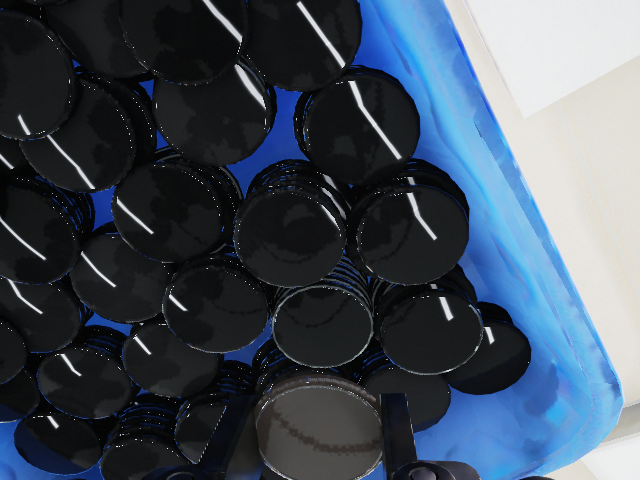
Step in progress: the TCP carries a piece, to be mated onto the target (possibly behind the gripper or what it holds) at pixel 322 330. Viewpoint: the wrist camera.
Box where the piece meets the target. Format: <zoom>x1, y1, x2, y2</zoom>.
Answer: <zoom>160, 100, 540, 480</zoom>
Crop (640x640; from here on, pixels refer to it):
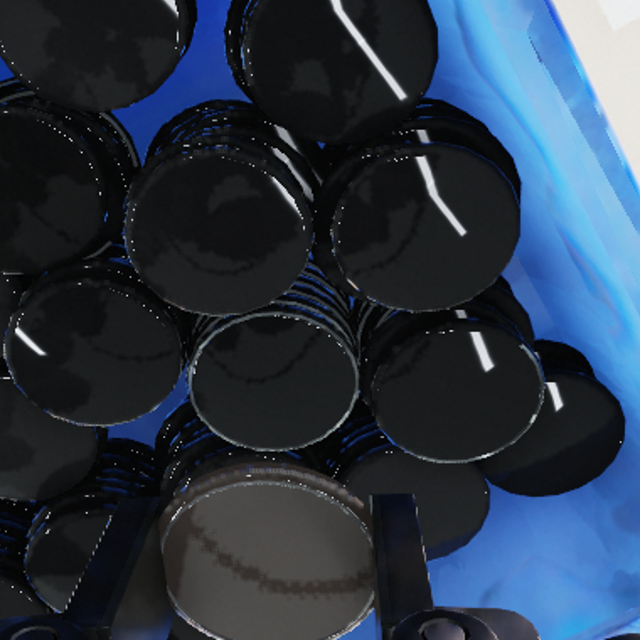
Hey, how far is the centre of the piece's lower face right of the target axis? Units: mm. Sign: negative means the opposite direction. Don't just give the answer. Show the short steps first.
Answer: Leading end at x=270, y=553, target at x=273, y=388
Gap along the axis ≈ 55.6 mm
Pushed straight on, it lands at x=267, y=351
Its miss has a component of 5.6 px left
Scale that way ≈ 4.84 px/mm
Offset = 5.6 / 4.84 = 1.2 mm
Answer: -1.2
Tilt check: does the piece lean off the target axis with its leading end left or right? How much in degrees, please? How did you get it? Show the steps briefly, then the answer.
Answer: Leading end at x=270, y=553
10 mm back along its center line: x=265, y=602
If it were straight, that would be at x=270, y=603
The difference has a component of 5.0 px left
At about 6.77 px/mm, that's 5.0 / 6.77 = 0.7 mm
Its back end leans asin(0.7 / 10) = 4° that way, so its leading end points right
Answer: 4 degrees right
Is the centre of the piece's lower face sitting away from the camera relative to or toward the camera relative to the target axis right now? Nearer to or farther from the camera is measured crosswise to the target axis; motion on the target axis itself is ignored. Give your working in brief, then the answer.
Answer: Leading end at x=270, y=553, target at x=273, y=388
Gap along the axis ≈ 55.6 mm
Pushed straight on, it lands at x=267, y=351
Its miss has a component of 37.7 px toward the camera
Scale that way ≈ 3.98 px/mm
Offset = 37.7 / 3.98 = 9.5 mm
Answer: Toward
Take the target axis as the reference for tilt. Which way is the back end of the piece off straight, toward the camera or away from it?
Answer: Toward the camera, by 2°.
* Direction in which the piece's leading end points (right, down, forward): [0.07, -0.44, 0.89]
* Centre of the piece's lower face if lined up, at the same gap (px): x=278, y=596
